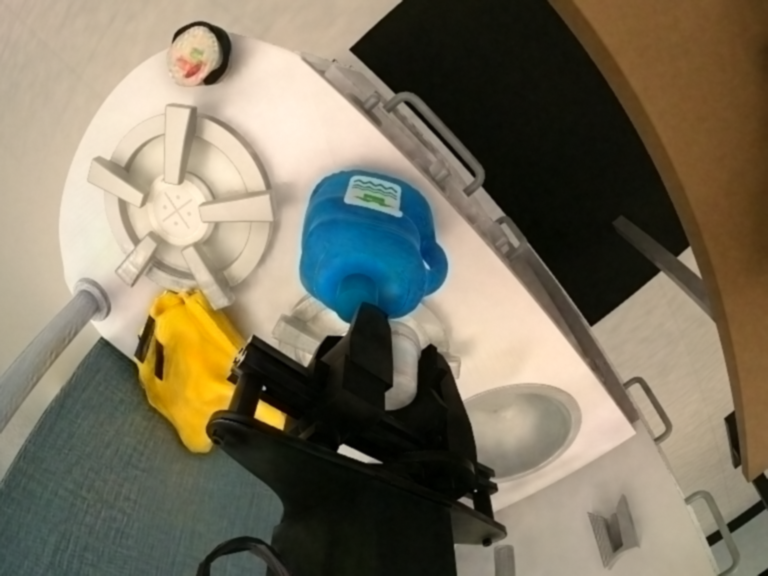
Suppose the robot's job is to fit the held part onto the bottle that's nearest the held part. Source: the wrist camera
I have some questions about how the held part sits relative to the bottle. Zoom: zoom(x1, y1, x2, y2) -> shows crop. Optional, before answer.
zoom(320, 270, 480, 430)
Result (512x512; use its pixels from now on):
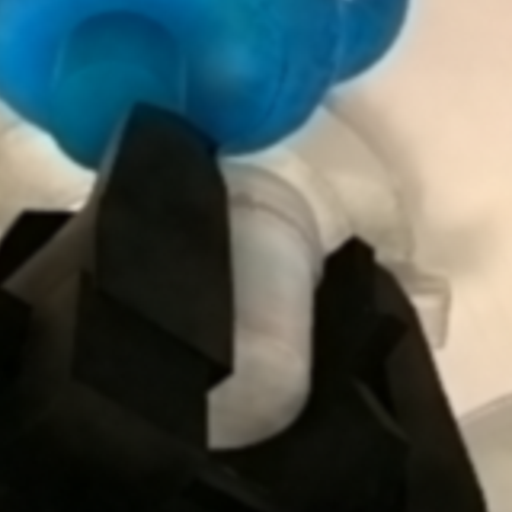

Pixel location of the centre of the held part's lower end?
(213, 240)

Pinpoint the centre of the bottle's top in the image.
(114, 122)

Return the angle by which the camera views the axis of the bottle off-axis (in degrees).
33

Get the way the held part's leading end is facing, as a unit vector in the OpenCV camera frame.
[-0.02, -0.55, 0.83]

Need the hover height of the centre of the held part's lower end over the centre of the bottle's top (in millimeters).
3.0

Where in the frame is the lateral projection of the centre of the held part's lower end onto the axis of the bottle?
(112, 136)

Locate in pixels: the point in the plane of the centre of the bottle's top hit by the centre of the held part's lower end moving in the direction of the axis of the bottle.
(213, 225)

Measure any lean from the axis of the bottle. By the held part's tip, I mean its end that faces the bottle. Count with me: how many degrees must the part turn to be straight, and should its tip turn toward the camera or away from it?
3 degrees, away from the camera.

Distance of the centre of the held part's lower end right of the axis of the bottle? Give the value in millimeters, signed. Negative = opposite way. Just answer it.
+12.2

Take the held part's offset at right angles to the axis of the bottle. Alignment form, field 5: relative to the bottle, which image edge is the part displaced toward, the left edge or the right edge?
Right edge

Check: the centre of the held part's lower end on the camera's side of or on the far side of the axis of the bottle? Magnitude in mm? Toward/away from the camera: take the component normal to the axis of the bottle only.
13.7 mm to the far side

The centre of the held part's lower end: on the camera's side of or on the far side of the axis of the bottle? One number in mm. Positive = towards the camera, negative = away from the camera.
-13.7

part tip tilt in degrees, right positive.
-2
